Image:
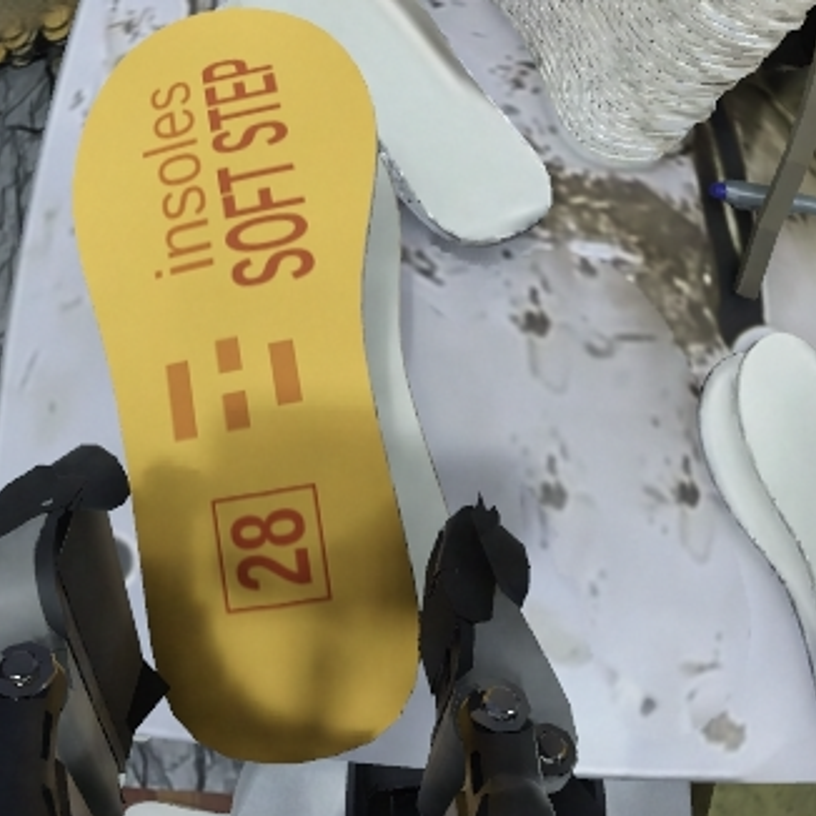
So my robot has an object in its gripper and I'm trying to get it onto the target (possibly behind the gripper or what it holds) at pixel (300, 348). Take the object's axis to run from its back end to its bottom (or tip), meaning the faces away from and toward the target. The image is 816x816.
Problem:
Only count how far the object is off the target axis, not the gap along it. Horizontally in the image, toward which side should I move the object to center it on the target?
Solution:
The right.

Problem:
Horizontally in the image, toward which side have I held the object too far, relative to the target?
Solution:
The left.

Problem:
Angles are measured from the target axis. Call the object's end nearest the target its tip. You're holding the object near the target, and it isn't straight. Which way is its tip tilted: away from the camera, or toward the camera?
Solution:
toward

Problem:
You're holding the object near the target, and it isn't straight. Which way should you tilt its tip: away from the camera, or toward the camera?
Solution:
away

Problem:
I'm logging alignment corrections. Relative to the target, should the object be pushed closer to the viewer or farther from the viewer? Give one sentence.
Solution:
It should be pushed farther from the viewer.

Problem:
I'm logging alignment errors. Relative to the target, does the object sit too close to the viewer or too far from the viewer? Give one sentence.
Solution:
It sits too close to the viewer.

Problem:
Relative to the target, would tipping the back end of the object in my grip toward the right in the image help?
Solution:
Yes

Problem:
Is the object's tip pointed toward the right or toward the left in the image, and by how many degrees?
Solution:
Toward the right, 3°
